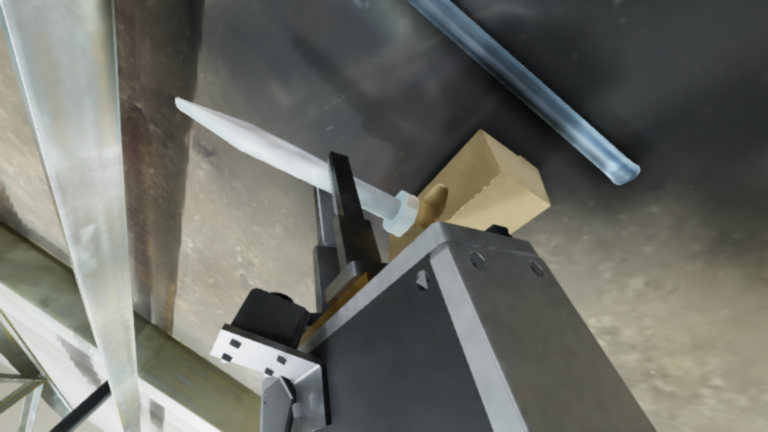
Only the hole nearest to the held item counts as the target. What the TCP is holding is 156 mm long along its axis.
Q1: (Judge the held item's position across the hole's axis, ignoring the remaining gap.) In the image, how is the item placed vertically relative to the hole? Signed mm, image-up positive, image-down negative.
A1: -15.2 mm
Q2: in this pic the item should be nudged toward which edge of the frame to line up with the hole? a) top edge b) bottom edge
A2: a
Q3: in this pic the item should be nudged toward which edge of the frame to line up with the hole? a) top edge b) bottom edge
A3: a
